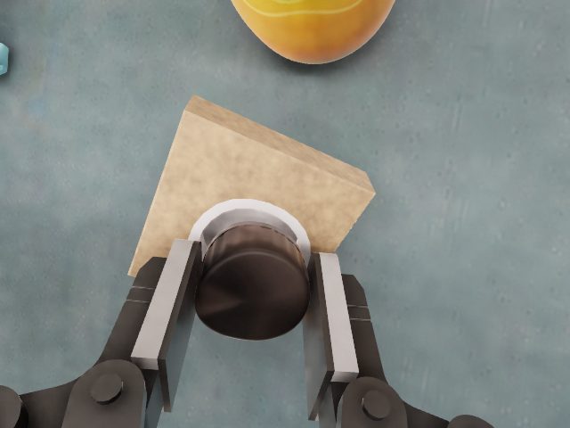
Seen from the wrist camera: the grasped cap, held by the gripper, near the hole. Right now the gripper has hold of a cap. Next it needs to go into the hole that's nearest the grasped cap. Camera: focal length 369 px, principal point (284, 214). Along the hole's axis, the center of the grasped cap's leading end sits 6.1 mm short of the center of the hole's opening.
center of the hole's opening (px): (248, 253)
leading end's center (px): (253, 267)
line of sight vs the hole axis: 39°
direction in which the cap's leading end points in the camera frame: [-0.06, -0.38, 0.92]
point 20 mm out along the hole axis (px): (244, 300)
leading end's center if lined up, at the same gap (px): (247, 265)
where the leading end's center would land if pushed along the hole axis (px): (253, 255)
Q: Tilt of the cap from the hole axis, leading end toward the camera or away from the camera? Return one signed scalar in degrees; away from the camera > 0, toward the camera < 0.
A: 11
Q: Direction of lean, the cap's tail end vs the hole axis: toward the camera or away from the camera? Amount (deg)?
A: toward, 11°
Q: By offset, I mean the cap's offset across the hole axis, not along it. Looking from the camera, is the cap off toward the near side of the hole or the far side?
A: Far side
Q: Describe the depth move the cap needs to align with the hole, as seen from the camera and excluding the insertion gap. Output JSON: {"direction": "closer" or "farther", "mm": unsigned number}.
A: {"direction": "closer", "mm": 0.6}
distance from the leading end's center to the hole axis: 1.9 mm
